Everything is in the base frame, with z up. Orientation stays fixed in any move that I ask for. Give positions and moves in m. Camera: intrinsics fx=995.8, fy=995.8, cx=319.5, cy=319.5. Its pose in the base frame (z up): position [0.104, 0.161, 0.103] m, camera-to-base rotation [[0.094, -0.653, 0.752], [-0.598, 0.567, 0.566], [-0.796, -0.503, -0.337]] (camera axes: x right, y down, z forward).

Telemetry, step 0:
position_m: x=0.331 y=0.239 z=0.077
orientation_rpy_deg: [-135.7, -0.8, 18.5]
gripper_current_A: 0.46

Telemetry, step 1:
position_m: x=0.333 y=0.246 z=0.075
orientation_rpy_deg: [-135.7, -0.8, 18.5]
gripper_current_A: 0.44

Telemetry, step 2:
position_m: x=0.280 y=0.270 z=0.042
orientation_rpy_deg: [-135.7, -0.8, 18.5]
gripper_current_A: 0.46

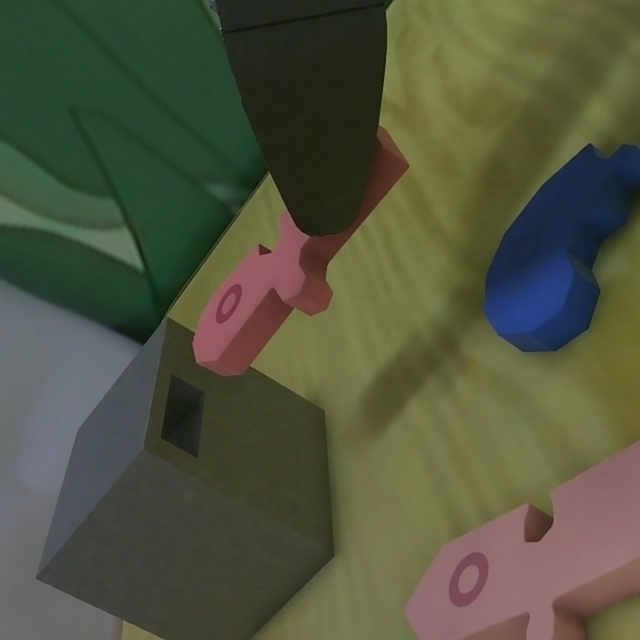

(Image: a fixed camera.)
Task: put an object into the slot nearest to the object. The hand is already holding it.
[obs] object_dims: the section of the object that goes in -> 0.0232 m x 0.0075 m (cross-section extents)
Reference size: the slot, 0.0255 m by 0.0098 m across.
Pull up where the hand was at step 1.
x=0.333 y=0.246 z=0.075
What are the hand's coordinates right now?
x=0.280 y=0.270 z=0.042
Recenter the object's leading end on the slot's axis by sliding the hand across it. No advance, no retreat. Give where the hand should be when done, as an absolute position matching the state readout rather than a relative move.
x=0.276 y=0.269 z=0.039
